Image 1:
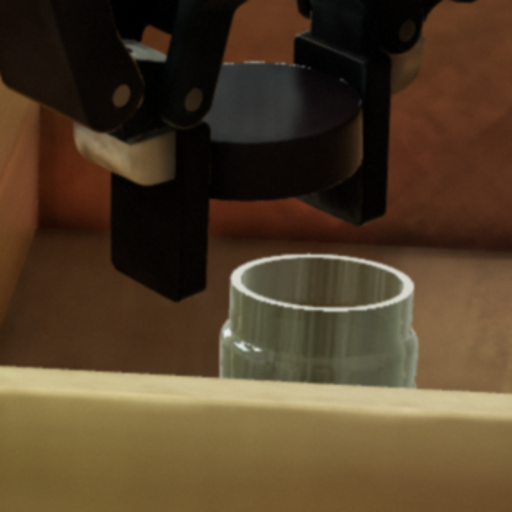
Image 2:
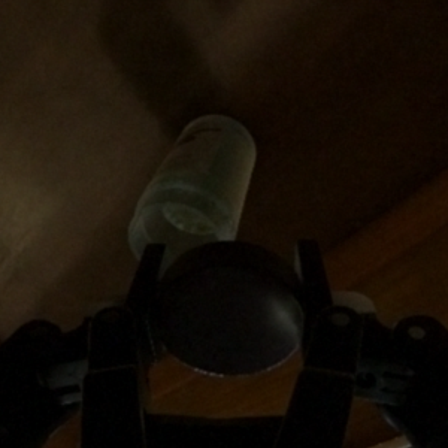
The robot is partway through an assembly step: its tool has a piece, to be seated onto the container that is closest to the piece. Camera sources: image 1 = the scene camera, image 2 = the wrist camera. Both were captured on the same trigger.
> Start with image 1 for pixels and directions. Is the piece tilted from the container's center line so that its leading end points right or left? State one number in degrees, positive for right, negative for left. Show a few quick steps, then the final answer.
Leading end at (251, 157)
10 mm back along its center line: (251, 111)
If it were straight, that would be at (253, 108)
The difference has a component of 2.3 px left
At about 5.04 px/mm, that's 2.3 / 5.04 = 0.5 mm
Its rear end leans asin(0.5 / 10) = 3° that way, so its leading end points right
Answer: 3

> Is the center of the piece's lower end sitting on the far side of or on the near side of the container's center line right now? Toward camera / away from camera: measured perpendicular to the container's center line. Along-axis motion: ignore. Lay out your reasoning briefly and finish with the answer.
Image 1: leading end at (251, 157), container at (322, 281)
Image 2: leading end at (230, 300), container at (175, 245)
Let g be the gap along the axis, d the offset away from image 1's camera, and s the offset to the right in image 1
s ≈ -15.3 mm
In image 1 it looks 24.1 mm out along the axis: 0.95 g + 0.31 d = 24.1
In image 2 it looks 9.0 mm out along the axis: 0.65 g + 0.72 d - 0.24 s = 9.0
Solving: g = 32.5 mm, d = -22.0 mm
Answer: Near side

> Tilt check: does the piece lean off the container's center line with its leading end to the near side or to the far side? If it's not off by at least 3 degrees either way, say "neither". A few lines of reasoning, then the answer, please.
Leading end at (251, 157)
10 mm back along its center line: (251, 111)
If it were straight, that would be at (253, 108)
The difference has a component of 1.7 px to the near side
At about 1.29 px/mm, that's 1.7 / 1.29 = 1.3 mm
Its rear end leans asin(1.3 / 10) = 7° that way, so its leading end points to the far side
Answer: Far side
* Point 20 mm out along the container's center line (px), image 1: (326, 189)
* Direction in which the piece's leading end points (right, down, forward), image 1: [0.01, 0.91, 0.42]
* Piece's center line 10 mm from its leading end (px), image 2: (229, 323)
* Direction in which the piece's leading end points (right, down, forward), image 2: [0.09, -0.58, 0.81]
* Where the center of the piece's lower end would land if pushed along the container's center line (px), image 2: (245, 237)
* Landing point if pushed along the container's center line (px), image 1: (246, 312)

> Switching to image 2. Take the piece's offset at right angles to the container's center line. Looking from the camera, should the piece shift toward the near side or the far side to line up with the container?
Far side

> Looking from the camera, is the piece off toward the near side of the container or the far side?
Near side
